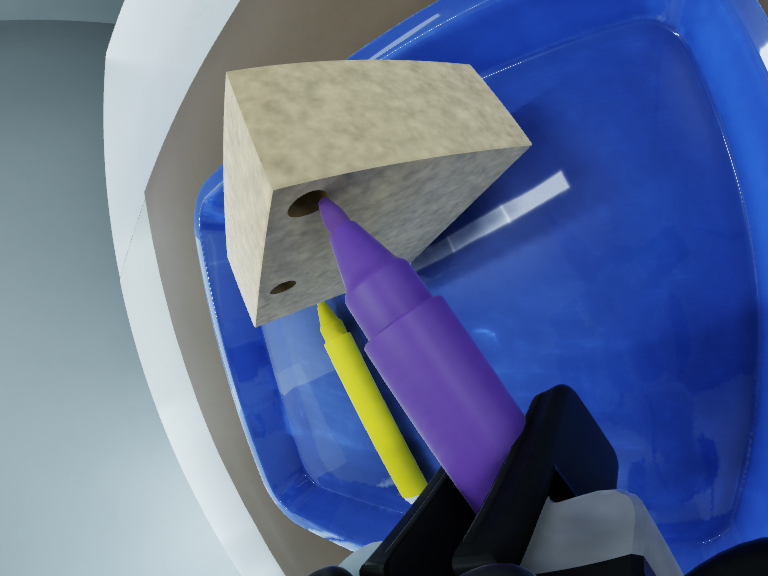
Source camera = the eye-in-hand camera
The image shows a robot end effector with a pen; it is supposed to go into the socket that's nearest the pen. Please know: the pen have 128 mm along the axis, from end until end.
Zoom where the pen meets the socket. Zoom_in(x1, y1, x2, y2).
zoom_in(220, 160, 420, 360)
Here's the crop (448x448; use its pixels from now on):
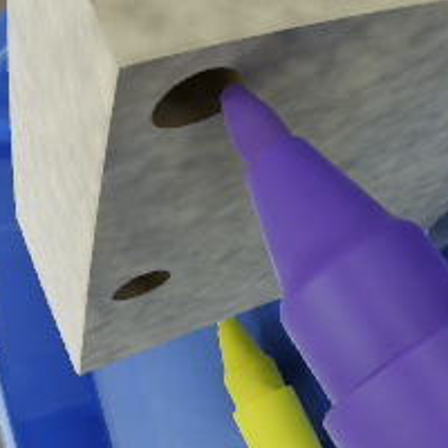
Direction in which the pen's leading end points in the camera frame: [-0.54, -0.80, 0.24]
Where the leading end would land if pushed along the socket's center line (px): [226, 84]
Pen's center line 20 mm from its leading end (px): [357, 278]
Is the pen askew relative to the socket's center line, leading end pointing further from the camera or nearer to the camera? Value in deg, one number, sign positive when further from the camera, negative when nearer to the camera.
+5
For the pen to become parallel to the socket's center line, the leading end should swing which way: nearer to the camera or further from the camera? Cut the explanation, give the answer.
Nearer
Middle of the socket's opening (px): [199, 99]
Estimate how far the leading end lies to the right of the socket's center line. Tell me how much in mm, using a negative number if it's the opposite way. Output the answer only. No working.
+3
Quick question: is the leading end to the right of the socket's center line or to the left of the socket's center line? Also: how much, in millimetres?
3 mm right
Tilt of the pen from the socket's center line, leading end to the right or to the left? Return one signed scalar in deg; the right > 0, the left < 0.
-7
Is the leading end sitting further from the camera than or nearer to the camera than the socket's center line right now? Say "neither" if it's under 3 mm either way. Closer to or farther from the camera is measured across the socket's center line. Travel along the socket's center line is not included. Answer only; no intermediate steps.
neither
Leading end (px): [227, 86]
